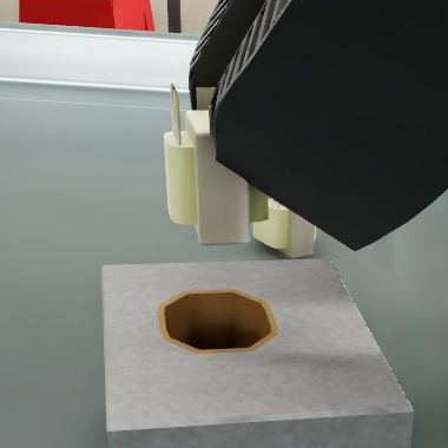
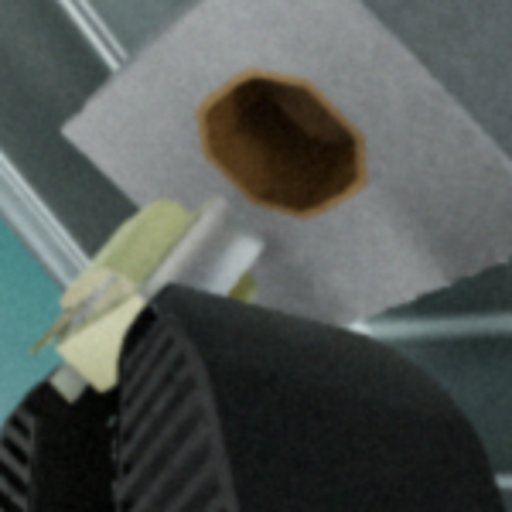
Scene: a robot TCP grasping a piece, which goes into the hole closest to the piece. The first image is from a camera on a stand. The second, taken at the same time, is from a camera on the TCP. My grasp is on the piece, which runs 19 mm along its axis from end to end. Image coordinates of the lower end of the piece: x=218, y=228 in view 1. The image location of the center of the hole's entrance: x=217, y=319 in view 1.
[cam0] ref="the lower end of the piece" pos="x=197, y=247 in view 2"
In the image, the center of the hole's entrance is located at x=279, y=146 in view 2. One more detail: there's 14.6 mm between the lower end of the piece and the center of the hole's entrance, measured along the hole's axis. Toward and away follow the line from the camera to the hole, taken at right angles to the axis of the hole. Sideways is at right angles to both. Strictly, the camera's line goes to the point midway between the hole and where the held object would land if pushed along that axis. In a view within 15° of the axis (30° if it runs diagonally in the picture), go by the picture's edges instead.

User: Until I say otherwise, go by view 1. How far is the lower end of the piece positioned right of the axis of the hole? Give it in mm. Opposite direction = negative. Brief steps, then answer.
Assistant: Leading end at x=218, y=228, hole at x=217, y=319
Gap along the axis ≈ 14.6 mm
Pushed straight in, it lands at x=219, y=323
Its miss has a component of 2.7 px right
Scale that way ≈ 6.74 px/mm
Offset = 2.7 / 6.74 = 0.4 mm
=> 0.4
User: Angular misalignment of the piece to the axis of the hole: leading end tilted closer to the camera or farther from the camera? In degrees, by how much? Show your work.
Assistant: Leading end at x=218, y=228
10 mm back along its center line: x=215, y=155
If it were straight, that would be at x=217, y=157
The difference has a component of 1.8 px farther from the camera
At about 2.12 px/mm, that's 1.8 / 2.12 = 0.8 mm
Its tail end leans asin(0.8 / 10) = 5° that way, so its leading end points closer to the camera
=> 5 degrees closer
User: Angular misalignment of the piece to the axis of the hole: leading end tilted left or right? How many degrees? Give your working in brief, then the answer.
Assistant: Leading end at x=218, y=228
10 mm back along its center line: x=215, y=155
If it were straight, that would be at x=217, y=157
The difference has a component of 1.7 px left
At about 7.46 px/mm, that's 1.7 / 7.46 = 0.2 mm
Its tail end leans asin(0.2 / 10) = 1° that way, so its leading end points right
=> 1 degree right
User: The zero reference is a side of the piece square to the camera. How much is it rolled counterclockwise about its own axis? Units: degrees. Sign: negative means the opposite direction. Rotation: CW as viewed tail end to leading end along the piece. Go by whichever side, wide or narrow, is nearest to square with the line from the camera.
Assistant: 6
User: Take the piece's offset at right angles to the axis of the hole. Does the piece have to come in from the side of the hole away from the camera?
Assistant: No
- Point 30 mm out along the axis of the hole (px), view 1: x=213, y=112
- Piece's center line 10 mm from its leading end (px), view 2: x=143, y=315
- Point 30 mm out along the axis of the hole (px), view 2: x=112, y=354
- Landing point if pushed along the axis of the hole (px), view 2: x=273, y=153
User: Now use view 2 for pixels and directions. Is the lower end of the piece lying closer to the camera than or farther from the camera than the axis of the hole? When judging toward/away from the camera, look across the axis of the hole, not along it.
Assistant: Farther
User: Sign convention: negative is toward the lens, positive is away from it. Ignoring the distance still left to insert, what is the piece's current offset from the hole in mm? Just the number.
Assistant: 1.6
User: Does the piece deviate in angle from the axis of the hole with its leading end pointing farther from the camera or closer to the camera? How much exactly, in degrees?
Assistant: 5 degrees farther
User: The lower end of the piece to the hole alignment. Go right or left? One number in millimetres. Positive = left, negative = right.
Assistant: -0.1
